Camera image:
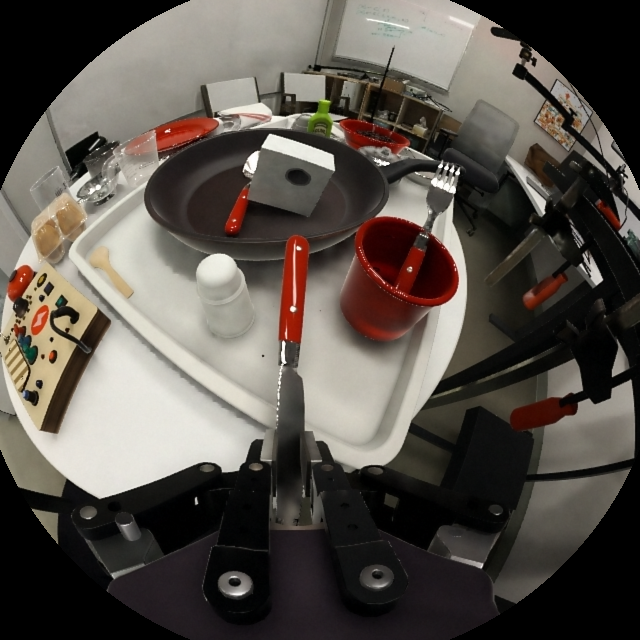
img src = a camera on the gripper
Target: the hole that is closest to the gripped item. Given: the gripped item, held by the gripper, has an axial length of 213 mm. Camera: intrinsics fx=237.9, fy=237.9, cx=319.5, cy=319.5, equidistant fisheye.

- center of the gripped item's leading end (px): (298, 237)
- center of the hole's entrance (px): (298, 177)
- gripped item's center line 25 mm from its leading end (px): (296, 261)
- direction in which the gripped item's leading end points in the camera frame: [0.01, -0.90, 0.44]
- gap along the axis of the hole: 104.9 mm
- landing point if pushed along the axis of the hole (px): (305, 176)
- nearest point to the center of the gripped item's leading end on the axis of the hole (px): (288, 238)
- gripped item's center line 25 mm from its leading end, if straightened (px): (296, 260)
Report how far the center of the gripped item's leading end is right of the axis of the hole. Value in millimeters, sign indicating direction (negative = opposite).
8.0
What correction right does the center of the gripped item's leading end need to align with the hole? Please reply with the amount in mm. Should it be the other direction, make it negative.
-8.0
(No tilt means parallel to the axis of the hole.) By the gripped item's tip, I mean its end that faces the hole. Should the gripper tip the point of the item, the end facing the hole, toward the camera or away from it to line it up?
Away from it
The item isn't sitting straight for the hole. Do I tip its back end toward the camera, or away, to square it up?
Toward
